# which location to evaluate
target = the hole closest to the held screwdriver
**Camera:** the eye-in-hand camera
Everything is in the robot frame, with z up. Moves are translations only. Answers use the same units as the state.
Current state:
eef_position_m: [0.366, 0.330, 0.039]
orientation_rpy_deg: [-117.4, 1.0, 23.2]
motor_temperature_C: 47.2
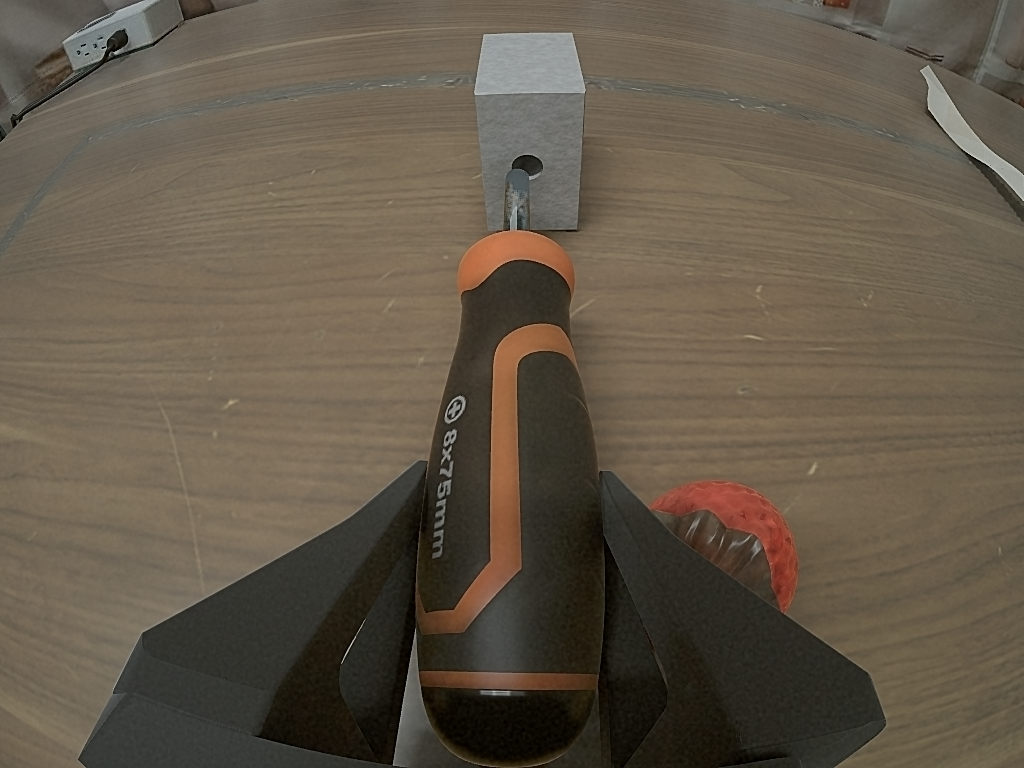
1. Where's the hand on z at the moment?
0.039
